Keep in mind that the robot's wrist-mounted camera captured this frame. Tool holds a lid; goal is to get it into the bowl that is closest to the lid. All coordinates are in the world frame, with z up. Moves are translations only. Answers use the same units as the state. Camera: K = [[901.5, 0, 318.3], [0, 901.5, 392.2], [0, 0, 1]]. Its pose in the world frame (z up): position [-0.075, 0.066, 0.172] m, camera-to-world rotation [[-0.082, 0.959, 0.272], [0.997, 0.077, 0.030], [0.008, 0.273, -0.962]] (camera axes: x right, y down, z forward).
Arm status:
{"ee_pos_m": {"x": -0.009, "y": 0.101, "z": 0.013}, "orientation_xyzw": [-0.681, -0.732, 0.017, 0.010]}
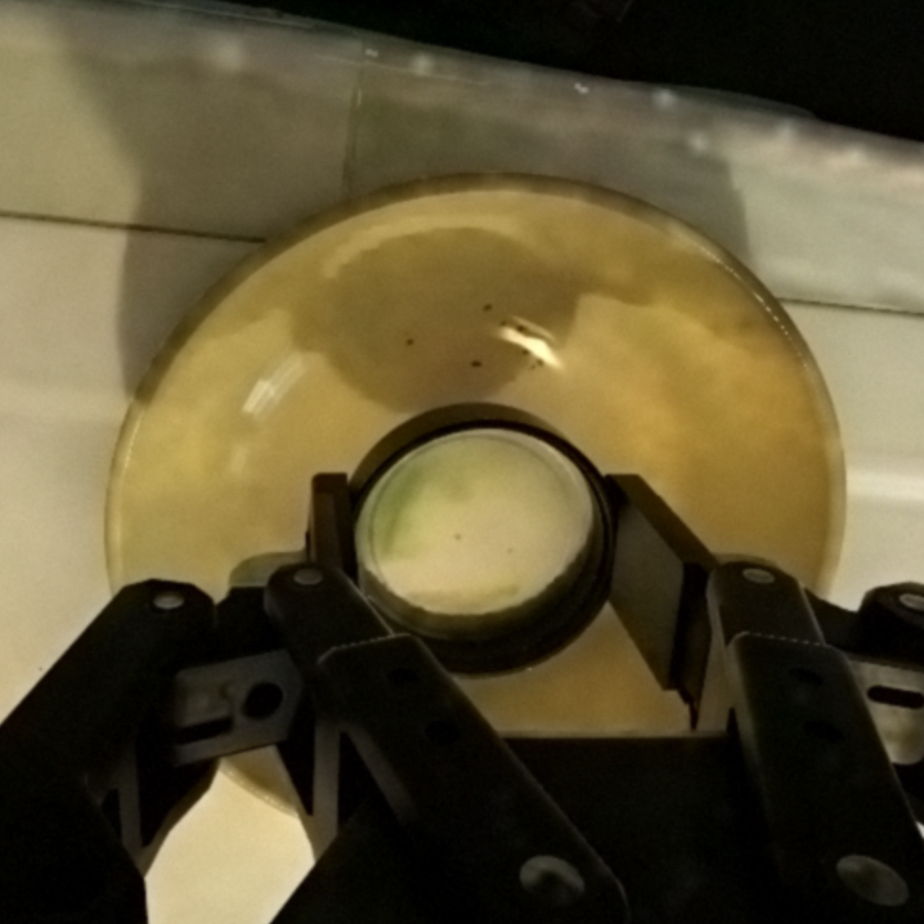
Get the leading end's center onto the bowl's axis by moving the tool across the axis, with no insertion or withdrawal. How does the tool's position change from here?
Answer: {"x": 0.006, "y": 0.002, "z": 0.000}
